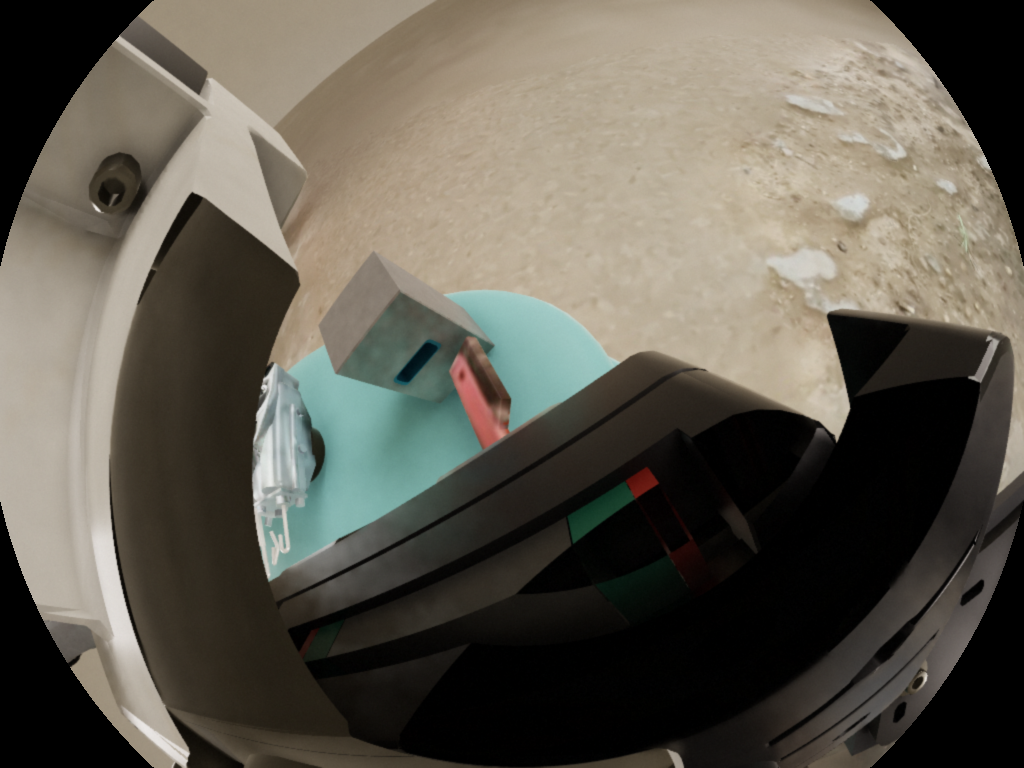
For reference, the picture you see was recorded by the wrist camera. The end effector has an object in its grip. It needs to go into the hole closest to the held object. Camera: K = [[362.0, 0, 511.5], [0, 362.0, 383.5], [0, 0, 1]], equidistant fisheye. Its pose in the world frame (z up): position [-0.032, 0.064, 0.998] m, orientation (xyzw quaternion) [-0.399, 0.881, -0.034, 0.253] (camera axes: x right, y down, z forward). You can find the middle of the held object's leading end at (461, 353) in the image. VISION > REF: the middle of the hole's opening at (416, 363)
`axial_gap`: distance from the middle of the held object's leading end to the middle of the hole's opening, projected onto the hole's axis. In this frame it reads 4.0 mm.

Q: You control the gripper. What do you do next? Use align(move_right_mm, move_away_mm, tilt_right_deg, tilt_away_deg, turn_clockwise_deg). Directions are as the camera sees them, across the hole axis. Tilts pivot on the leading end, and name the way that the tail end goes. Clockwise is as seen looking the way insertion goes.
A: align(-16.1, -5.7, 8, 2, 22)
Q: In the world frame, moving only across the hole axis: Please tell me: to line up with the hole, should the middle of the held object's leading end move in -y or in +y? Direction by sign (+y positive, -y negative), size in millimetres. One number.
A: 13.7
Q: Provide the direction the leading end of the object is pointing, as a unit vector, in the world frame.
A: [0.99, -0.11, -0.08]
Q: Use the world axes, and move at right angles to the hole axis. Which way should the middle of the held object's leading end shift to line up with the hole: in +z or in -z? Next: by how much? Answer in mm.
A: +z, 10.3 mm
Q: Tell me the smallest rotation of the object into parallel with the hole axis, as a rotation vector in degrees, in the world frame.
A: [0, -4, 7]
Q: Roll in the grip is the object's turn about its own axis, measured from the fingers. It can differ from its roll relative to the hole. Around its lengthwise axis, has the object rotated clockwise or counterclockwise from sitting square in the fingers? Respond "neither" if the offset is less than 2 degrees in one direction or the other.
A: Counterclockwise
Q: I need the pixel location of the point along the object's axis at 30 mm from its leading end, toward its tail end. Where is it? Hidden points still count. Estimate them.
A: (493, 414)
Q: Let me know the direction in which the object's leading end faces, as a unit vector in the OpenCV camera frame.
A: [-0.43, -0.74, 0.52]
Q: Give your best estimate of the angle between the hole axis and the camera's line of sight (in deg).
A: 50 degrees
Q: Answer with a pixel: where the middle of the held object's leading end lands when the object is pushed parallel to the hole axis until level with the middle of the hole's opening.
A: (456, 347)
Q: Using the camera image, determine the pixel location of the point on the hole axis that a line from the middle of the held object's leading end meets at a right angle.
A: (421, 370)
